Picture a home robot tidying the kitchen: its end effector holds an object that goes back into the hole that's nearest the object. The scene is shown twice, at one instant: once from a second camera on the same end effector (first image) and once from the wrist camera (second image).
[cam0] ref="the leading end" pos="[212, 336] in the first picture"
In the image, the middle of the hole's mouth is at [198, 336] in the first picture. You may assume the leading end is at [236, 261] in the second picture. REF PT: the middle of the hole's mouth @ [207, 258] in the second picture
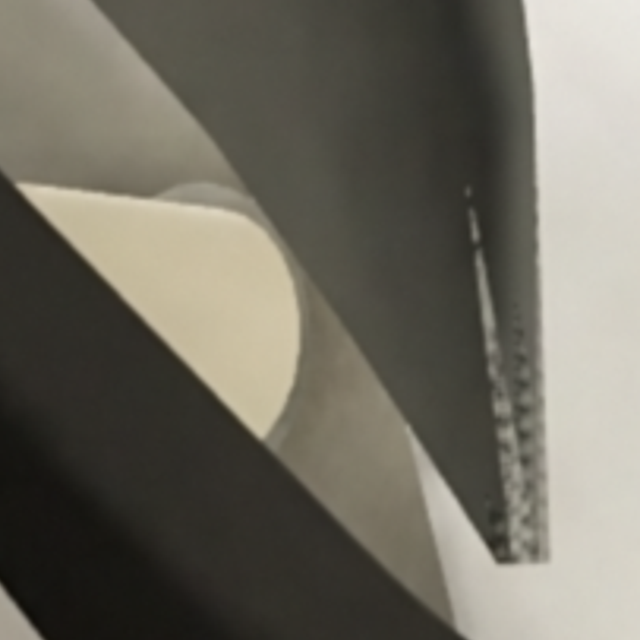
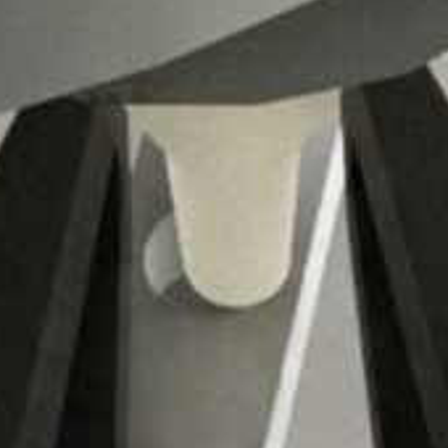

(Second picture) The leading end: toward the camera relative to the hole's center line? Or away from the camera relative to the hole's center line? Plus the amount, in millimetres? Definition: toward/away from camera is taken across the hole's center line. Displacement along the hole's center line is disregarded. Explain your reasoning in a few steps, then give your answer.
The second picture: leading end at [236, 261], hole at [207, 258]
The first picture: leading end at [212, 336], hole at [198, 336]
Let g be the gap along the axis, d the offset away from the second picture's camera, and s the offset to the right in the second picture
s ≈ 3.4 mm
In the second picture it looks -0.5 mm out along the axis: 0.46 g + 0.89 d - 0.02 s = -0.5
In the first picture it looks -0.7 mm out along the axis: 0.71 g + 0.36 d - 0.61 s = -0.7
Solving: g = 3.0 mm, d = -2.0 mm
=> 2.0 mm toward
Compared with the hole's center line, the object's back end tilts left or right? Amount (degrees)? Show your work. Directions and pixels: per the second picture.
Leading end at [236, 261]
30 mm back along its center line: [230, 101]
If it were straight, that would be at [238, 119]
The difference has a component of 7.0 px left
At about 10.27 px/mm, that's 7.0 / 10.27 = 0.7 mm
Its back end leans asin(0.7 / 30) = 1° that way, so its leading end points right
=> 1° left
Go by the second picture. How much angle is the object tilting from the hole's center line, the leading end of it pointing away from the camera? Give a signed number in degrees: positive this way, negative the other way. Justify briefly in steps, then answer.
Leading end at [236, 261]
30 mm back along its center line: [230, 101]
If it were straight, that would be at [238, 119]
The difference has a component of 17.9 px away from the camera
At about 8.61 px/mm, that's 17.9 / 8.61 = 2.1 mm
Its back end leans asin(2.1 / 30) = 4° that way, so its leading end points toward the camera
=> -4
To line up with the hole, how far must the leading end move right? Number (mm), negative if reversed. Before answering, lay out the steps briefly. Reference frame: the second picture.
Leading end at [236, 261], hole at [207, 258]
Gap along the axis ≈ 3.0 mm
Pushed straight in, it lands at [236, 273]
Its miss has a component of 29.1 px right
Scale that way ≈ 8.5 px/mm
Offset = 29.1 / 8.5 = 3.4 mm
=> -3.4
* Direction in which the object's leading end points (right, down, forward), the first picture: [0.77, 0.03, 0.63]
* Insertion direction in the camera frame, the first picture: [0.74, -0.02, 0.67]
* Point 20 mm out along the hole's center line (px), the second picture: [204, 170]
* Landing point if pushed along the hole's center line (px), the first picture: [256, 335]
